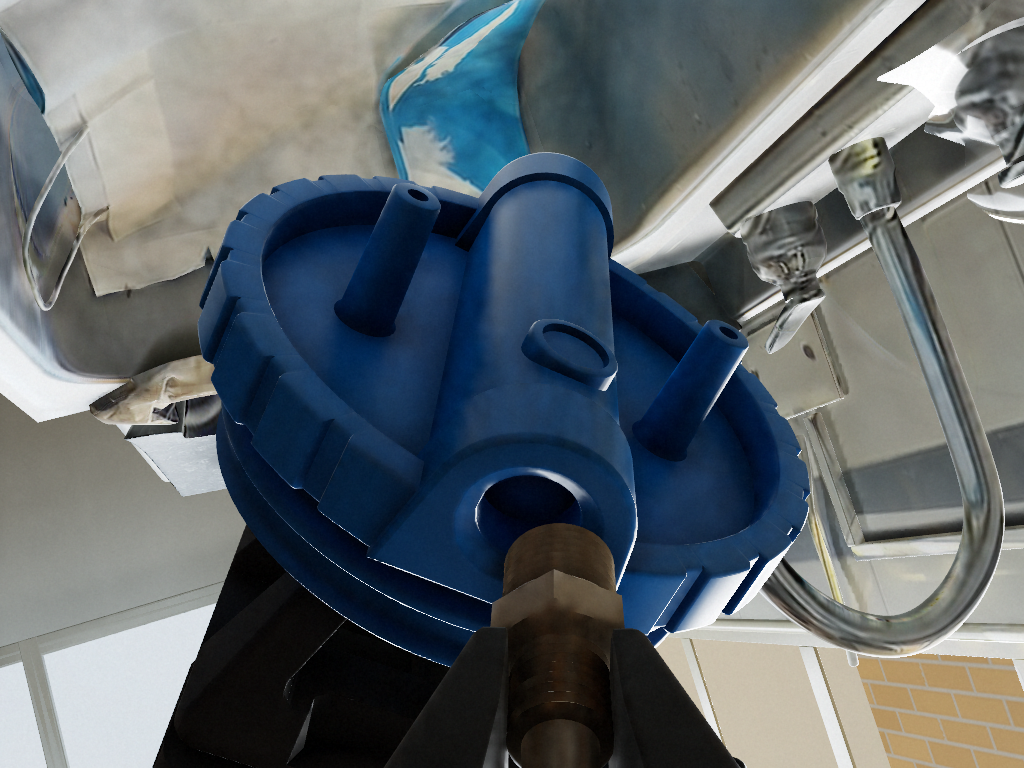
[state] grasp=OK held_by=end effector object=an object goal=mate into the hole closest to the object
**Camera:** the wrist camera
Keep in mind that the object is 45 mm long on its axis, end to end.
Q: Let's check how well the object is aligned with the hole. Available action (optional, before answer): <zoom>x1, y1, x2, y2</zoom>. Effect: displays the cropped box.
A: <zoom>220, 258, 730, 768</zoom>
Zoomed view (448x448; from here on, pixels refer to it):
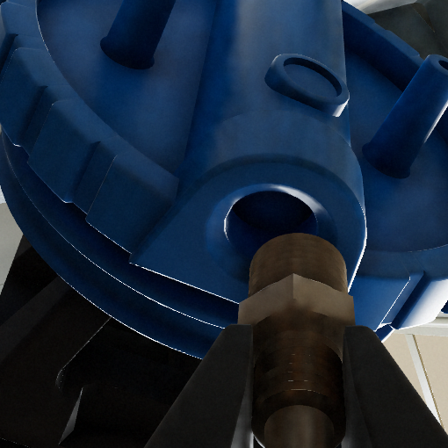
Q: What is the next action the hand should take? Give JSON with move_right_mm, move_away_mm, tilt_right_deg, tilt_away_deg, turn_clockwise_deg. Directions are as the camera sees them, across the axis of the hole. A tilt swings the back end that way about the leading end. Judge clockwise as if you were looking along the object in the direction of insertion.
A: {"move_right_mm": -4.1, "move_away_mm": 0.2, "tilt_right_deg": -1, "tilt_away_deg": 3, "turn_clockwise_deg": 0}
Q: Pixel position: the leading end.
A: [297, 269]
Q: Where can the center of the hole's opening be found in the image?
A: [270, 237]
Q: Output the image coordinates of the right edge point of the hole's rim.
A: [329, 239]
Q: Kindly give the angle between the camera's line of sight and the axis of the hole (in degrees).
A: 38
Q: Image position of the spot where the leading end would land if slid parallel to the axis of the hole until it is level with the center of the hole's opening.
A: [298, 237]
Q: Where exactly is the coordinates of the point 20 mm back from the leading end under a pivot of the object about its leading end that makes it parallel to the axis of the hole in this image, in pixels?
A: [296, 377]
